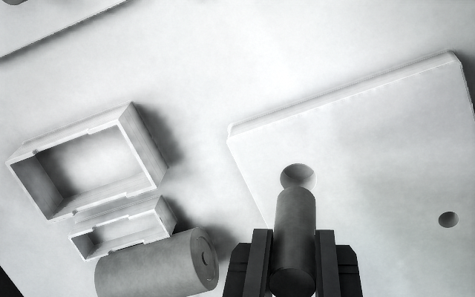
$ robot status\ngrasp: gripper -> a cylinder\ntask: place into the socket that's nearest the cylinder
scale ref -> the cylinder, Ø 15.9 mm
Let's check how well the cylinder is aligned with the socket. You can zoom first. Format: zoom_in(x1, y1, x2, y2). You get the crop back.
zoom_in(190, 57, 430, 297)
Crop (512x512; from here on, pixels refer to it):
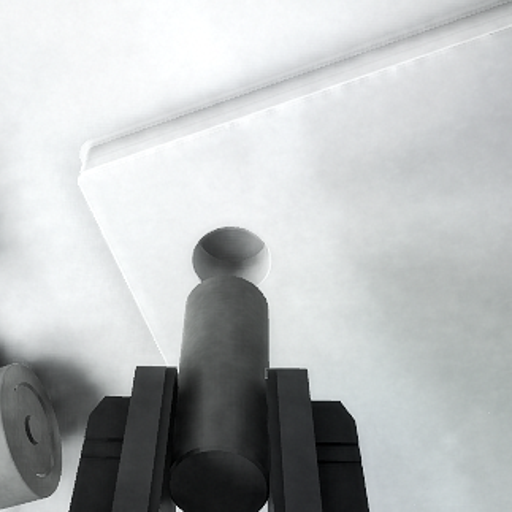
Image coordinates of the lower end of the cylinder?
(226, 309)
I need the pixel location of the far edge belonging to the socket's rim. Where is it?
(229, 293)
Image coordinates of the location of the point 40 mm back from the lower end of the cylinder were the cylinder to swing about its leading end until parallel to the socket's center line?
(220, 446)
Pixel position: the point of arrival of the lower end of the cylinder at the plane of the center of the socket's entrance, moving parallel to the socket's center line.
(230, 231)
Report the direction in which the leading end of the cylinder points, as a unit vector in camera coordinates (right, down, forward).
[0.12, -0.47, 0.87]
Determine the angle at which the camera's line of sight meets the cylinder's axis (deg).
34°
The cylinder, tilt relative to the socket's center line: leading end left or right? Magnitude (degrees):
0°
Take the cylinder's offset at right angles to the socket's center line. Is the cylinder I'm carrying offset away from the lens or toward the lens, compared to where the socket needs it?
It's offset toward the lens.
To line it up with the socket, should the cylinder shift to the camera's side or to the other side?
the other side
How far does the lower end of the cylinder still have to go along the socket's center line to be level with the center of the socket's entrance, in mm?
30.5 mm
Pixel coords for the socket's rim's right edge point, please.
(270, 262)
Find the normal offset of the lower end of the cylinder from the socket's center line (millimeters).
7.4 mm
